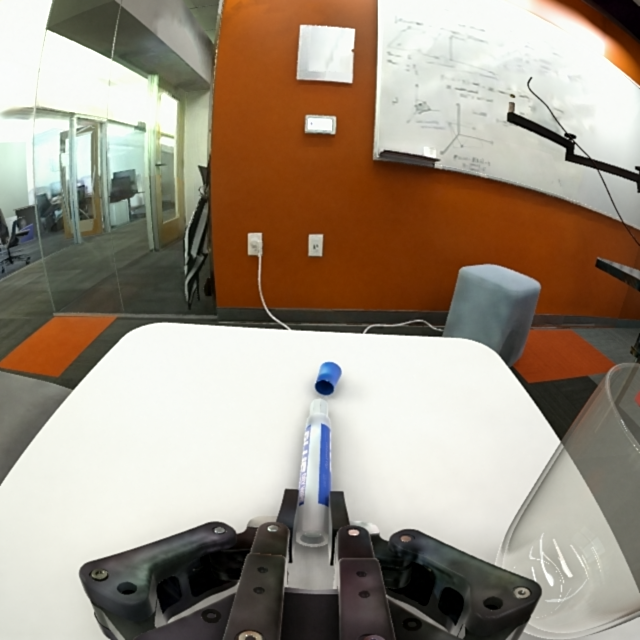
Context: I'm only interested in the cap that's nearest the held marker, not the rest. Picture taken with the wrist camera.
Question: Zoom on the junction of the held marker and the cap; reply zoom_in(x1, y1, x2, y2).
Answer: zoom_in(270, 360, 370, 460)
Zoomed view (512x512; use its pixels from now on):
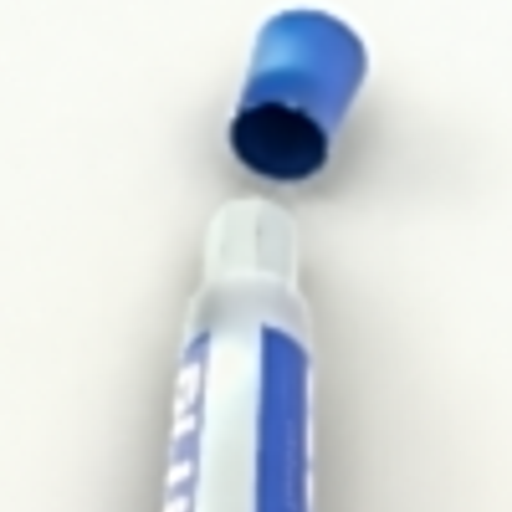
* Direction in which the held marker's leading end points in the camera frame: [0.03, -0.36, 0.93]
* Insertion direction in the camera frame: [0.23, -0.41, 0.88]
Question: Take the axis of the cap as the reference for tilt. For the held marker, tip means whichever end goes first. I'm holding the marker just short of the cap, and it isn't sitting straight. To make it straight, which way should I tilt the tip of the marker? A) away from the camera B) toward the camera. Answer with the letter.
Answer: B
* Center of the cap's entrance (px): (278, 141)
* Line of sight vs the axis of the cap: 39°
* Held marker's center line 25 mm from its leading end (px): (246, 344)
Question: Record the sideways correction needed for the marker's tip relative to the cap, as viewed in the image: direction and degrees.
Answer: Right, 10°
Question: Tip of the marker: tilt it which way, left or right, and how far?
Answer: 10° to the right
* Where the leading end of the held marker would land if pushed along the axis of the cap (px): (279, 161)
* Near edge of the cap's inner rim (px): (291, 106)
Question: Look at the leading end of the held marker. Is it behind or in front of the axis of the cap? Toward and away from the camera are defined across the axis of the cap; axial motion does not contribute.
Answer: Behind
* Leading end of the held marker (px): (252, 232)
